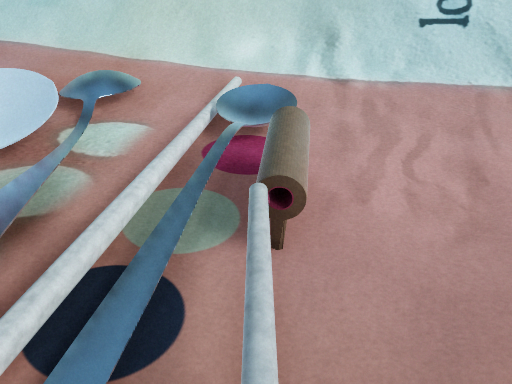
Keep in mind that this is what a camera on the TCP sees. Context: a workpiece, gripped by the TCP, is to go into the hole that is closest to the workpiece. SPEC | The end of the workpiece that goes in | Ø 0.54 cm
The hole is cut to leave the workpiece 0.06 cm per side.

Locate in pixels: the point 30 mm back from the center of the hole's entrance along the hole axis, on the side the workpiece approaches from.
(270, 272)

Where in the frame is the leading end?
(258, 188)

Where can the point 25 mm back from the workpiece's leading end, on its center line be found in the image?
(258, 253)

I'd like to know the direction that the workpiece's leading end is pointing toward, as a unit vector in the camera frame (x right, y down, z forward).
[0.00, -0.55, 0.83]

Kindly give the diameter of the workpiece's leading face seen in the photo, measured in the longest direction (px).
18

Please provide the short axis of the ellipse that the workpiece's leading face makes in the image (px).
15

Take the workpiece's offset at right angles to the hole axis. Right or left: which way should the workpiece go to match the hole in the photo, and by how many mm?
Right, 5.9 mm

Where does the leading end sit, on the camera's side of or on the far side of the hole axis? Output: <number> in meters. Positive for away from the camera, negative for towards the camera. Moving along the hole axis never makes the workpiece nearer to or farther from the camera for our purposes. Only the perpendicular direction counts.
-0.0045

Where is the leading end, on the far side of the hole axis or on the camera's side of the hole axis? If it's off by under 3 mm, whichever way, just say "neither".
camera's side

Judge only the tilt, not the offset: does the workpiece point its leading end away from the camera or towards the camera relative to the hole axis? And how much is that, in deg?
2 deg towards

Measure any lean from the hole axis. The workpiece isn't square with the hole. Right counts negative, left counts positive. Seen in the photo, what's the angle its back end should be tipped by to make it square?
7°

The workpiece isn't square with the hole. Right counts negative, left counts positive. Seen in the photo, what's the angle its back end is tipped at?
-7°

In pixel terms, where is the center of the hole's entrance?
(280, 198)

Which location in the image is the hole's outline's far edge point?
(278, 208)

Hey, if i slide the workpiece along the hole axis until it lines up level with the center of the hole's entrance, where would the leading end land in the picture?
(260, 180)
